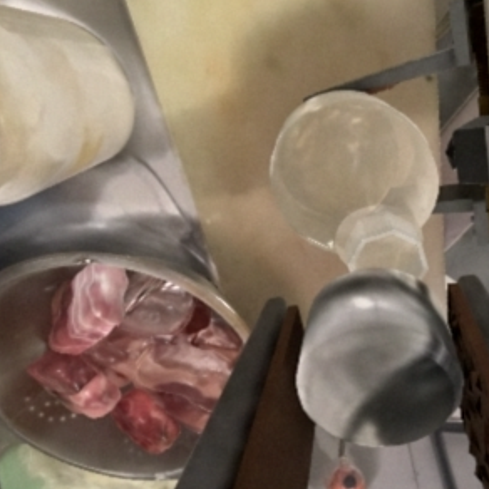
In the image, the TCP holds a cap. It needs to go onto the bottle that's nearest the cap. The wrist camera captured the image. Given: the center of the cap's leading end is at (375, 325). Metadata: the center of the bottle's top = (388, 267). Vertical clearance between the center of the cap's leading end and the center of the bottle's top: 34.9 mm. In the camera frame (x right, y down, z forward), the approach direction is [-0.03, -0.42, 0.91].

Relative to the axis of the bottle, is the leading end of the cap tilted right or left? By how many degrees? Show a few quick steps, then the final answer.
Leading end at (375, 325)
20 mm back along its center line: (379, 400)
If it were straight, that would be at (389, 394)
The difference has a component of 11.4 px left
At about 5.74 px/mm, that's 11.4 / 5.74 = 2.0 mm
Its rear end leans asin(2.0 / 20) = 6° that way, so its leading end points right
Answer: Right, 6°
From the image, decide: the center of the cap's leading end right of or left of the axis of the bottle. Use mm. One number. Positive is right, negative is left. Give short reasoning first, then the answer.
Leading end at (375, 325), bottle at (388, 267)
Gap along the axis ≈ 34.9 mm
Pushed straight on, it lands at (361, 256)
Its miss has a component of 23.2 px left
Scale that way ≈ 3.33 px/mm
Offset = 23.2 / 3.33 = 7.0 mm
Answer: -7.0
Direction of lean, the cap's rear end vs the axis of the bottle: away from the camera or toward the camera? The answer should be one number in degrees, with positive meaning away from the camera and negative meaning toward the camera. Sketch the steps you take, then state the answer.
If it were straight, the cap would be seen about 36° from end-on
It's seen about 40° from end-on
Its rear end leans 40 - 36 = 4° away from the camera, so its leading end points toward the camera
Answer: 4
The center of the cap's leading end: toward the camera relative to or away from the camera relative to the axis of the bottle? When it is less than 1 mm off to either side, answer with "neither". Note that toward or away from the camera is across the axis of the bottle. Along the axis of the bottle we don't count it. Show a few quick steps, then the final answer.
Leading end at (375, 325), bottle at (388, 267)
Gap along the axis ≈ 34.9 mm
Pushed straight on, it lands at (361, 256)
Its miss has a component of 17.8 px toward the camera
Scale that way ≈ 2.94 px/mm
Offset = 17.8 / 2.94 = 6.1 mm
Answer: Toward
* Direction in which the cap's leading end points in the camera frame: [0.05, -0.49, 0.87]
